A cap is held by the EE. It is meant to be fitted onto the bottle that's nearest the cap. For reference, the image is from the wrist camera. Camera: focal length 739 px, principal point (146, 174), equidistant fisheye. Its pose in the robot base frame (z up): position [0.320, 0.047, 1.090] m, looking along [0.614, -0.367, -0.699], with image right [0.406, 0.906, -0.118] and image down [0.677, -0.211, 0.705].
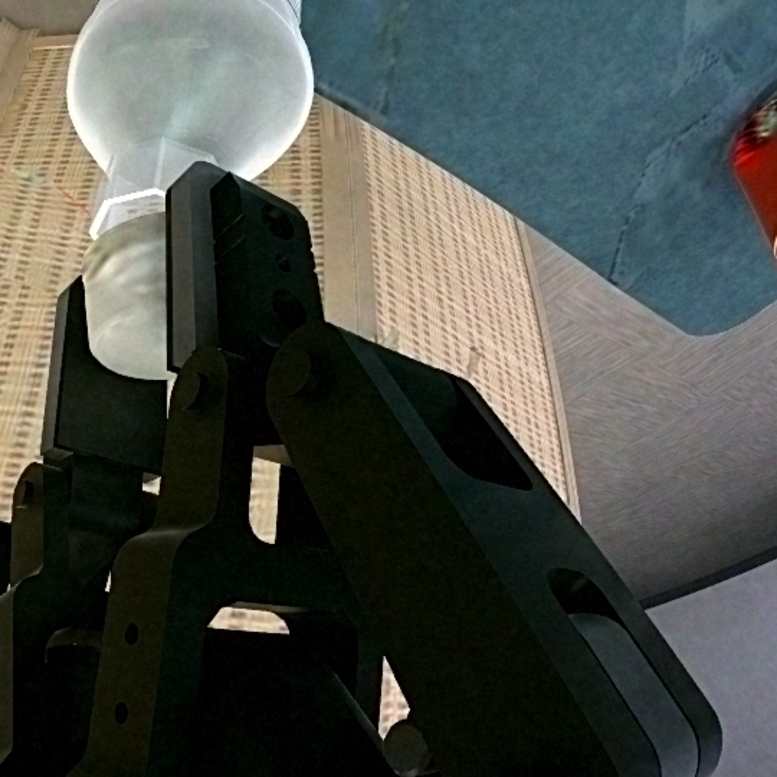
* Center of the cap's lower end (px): (168, 262)
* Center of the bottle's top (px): (157, 237)
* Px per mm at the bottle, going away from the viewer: 3.4
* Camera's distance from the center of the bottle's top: 13.8 cm
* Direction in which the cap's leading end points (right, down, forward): [-0.10, -0.76, 0.64]
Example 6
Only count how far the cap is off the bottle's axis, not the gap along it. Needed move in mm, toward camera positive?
0.8 mm
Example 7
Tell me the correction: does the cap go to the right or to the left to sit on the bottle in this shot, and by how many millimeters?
To the left, 2.5 millimeters
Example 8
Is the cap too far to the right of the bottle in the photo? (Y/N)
Y
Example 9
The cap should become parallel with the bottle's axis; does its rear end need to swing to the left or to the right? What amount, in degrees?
Left, 13°
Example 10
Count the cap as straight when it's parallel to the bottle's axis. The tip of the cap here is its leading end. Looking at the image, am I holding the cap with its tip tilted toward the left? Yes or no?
Yes
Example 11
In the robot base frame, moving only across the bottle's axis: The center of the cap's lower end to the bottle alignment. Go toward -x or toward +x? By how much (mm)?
-x, 1.9 mm
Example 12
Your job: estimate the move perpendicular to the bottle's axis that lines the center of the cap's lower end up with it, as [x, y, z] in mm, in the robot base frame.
[-1.9, -1.8, 0.0]
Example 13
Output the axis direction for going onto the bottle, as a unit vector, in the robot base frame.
[0.00, 0.00, -1.00]
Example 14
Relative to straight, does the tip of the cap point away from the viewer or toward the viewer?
toward
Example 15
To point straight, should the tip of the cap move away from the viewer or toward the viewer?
away
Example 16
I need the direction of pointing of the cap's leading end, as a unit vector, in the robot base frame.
[-0.16, -0.16, -0.97]
